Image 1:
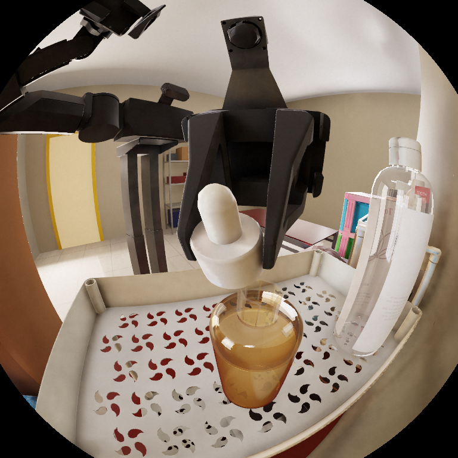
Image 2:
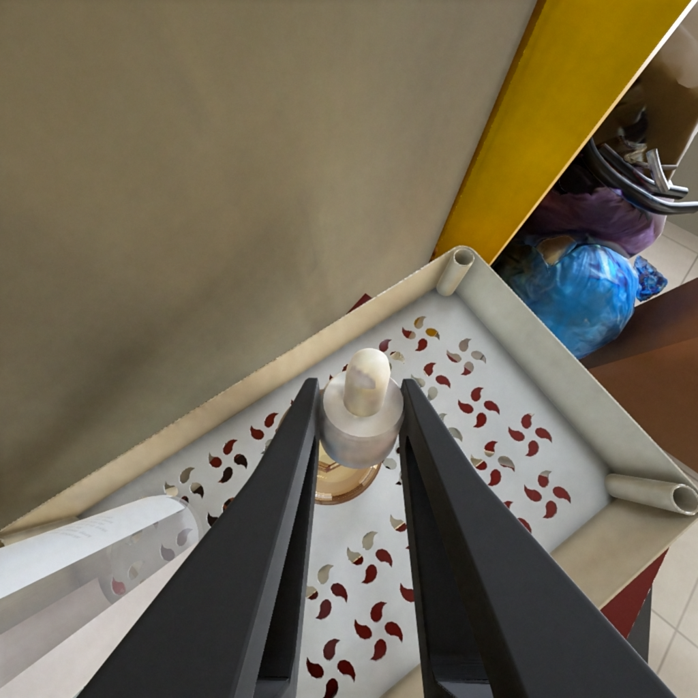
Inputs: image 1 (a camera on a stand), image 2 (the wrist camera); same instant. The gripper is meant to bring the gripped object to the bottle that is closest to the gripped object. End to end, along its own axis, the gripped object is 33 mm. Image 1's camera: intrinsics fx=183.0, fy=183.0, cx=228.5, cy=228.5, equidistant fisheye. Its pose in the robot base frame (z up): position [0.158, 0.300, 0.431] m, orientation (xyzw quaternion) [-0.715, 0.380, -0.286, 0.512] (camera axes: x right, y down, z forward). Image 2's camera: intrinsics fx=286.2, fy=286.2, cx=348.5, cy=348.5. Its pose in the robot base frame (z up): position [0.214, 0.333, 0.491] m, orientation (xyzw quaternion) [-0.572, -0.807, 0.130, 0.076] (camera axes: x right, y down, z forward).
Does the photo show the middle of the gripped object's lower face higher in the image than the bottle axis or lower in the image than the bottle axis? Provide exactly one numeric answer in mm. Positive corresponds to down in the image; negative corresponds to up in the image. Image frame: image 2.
-4.3

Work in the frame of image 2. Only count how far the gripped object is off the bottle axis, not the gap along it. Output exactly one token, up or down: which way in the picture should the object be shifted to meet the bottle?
down

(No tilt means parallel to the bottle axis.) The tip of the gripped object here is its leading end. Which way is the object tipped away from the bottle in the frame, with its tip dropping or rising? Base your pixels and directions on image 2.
dropping

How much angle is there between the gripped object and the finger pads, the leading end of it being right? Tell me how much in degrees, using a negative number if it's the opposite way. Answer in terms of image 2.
0

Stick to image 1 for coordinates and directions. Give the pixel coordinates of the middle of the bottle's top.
(260, 290)

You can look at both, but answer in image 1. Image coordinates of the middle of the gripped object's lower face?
(233, 261)

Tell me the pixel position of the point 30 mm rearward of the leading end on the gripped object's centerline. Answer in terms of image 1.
(223, 194)

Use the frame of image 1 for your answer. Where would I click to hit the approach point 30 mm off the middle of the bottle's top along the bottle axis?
(267, 224)

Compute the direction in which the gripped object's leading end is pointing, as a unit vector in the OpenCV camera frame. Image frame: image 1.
[0.10, 0.74, 0.67]

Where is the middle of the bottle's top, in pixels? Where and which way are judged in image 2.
(325, 442)

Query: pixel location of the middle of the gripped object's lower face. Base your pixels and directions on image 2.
(357, 429)

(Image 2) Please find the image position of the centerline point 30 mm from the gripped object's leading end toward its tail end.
(360, 370)

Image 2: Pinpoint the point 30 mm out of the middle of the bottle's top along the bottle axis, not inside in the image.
(313, 444)

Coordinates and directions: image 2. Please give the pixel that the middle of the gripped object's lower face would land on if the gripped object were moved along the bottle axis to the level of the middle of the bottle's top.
(357, 430)

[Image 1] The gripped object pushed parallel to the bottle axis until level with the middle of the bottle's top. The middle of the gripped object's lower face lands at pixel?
(232, 292)

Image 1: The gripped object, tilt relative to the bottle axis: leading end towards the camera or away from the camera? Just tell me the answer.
Away

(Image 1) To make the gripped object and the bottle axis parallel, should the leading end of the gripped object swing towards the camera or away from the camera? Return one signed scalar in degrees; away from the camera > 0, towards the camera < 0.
-25

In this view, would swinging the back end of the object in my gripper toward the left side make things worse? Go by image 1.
Yes

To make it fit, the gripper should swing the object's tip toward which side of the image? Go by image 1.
Left
